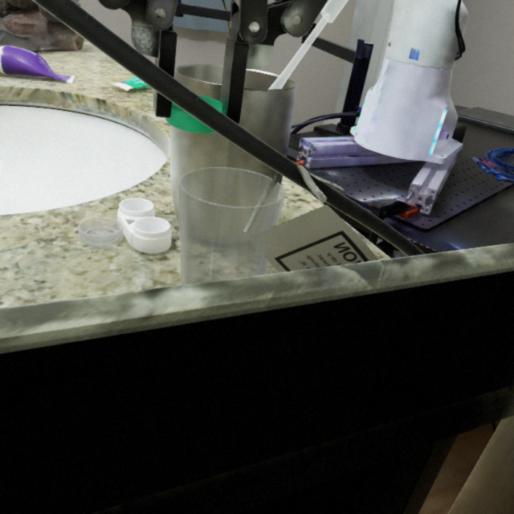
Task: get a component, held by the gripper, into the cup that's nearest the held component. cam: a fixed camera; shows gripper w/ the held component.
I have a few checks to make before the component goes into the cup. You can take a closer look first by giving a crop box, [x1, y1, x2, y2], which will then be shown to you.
[80, 40, 350, 310]
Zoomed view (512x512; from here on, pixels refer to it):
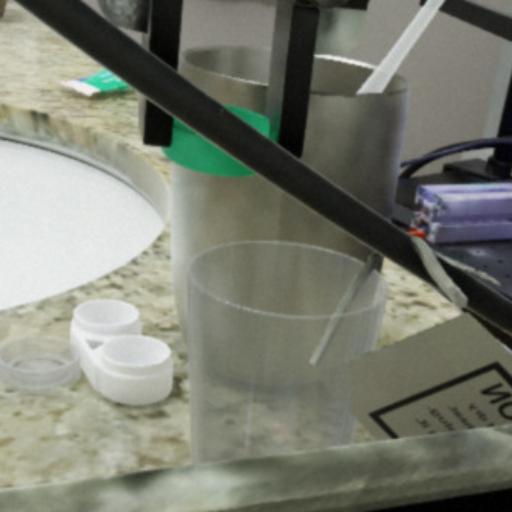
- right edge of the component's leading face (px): (274, 164)
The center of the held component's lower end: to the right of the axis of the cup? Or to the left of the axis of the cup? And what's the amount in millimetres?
20.9 mm left
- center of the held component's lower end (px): (218, 156)
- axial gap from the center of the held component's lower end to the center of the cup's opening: 23.9 mm
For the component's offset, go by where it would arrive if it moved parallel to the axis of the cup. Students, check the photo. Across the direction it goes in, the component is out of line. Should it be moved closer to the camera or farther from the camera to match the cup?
Closer
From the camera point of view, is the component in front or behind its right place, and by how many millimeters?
Behind, 19.8 mm
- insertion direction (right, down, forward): [-0.12, 0.86, 0.49]
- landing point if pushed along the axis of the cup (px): (213, 242)
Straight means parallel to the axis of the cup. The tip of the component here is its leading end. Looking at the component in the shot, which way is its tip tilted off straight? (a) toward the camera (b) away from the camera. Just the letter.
b
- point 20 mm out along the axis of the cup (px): (296, 200)
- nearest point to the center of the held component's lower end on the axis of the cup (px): (298, 185)
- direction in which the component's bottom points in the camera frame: [-0.17, 0.81, 0.56]
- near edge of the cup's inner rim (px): (290, 314)
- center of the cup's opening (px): (289, 275)
